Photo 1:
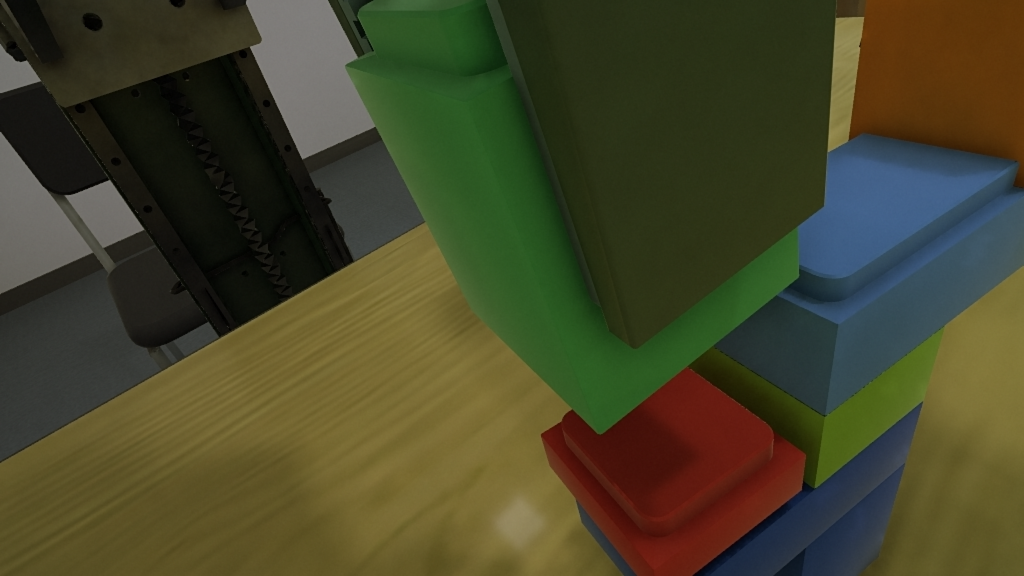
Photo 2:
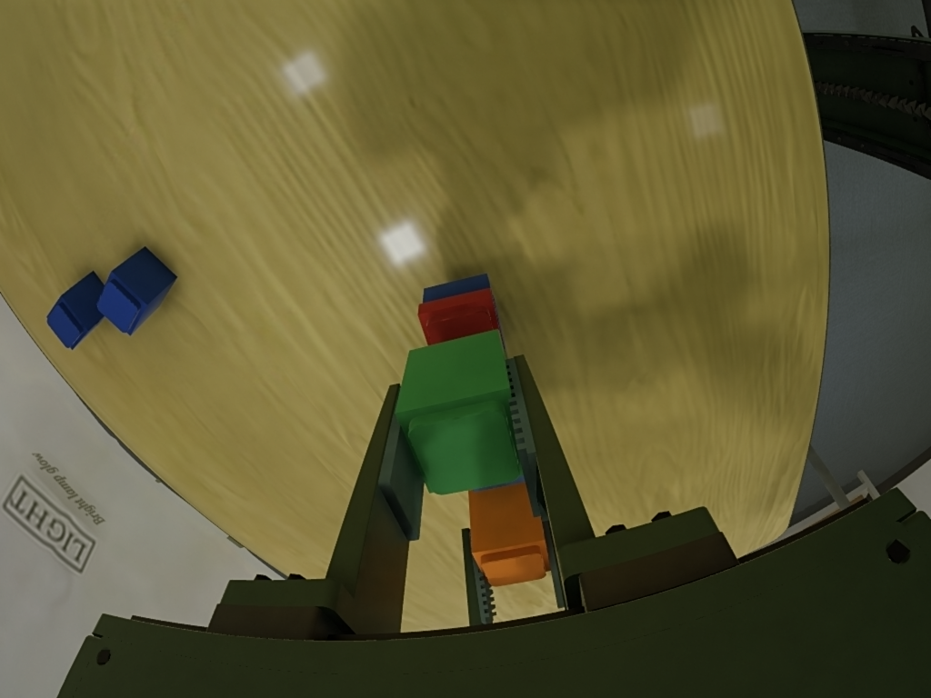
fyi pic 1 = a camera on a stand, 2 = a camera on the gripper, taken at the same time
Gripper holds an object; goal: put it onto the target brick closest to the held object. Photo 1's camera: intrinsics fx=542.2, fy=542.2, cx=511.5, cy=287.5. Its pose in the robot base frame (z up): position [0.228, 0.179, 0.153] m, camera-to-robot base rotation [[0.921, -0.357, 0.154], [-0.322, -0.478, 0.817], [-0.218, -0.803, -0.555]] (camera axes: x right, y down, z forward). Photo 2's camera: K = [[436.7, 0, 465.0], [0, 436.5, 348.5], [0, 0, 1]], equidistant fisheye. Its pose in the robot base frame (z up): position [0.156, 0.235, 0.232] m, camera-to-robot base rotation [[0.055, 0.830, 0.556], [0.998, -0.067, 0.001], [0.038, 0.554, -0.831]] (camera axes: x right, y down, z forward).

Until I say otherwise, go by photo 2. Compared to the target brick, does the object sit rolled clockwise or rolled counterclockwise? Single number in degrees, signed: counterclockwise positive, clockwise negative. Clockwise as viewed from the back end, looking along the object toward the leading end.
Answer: 1
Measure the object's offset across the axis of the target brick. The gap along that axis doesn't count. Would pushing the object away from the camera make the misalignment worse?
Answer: No
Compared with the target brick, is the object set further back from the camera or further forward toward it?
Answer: Further forward
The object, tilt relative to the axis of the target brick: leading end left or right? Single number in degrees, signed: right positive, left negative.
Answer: 1
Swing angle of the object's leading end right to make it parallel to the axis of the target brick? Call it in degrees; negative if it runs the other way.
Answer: -1
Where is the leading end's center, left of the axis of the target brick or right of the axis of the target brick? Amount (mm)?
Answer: Left, 0.4 mm
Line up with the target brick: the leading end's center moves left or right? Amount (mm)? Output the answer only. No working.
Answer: Right, 0.4 mm
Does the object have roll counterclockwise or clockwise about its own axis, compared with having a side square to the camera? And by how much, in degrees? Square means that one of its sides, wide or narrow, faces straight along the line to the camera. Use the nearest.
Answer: Counterclockwise, 14 degrees
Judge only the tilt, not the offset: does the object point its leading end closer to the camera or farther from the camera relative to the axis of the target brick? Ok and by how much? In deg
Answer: Farther, 7 degrees
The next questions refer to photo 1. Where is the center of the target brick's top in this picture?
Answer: (660, 425)
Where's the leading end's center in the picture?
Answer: (617, 296)
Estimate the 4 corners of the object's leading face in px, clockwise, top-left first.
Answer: (471, 310), (627, 204), (800, 277), (600, 437)
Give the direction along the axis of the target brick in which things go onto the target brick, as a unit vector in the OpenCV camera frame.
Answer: [0.22, 0.80, 0.56]
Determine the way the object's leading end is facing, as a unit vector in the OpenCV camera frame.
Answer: [0.33, 0.74, 0.59]
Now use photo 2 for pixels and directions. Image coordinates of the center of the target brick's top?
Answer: (463, 343)
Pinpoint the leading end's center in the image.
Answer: (464, 378)
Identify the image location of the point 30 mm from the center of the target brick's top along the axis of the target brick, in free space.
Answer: (466, 388)
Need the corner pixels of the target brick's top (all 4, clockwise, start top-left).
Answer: (424, 323), (488, 309), (500, 362), (441, 374)
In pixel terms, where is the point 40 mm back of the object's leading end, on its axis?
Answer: (465, 449)
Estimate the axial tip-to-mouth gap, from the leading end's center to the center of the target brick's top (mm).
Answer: 30.3 mm
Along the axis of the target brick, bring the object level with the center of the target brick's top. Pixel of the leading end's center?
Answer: (462, 334)
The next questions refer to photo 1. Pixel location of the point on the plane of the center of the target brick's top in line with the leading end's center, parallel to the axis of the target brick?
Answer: (636, 438)
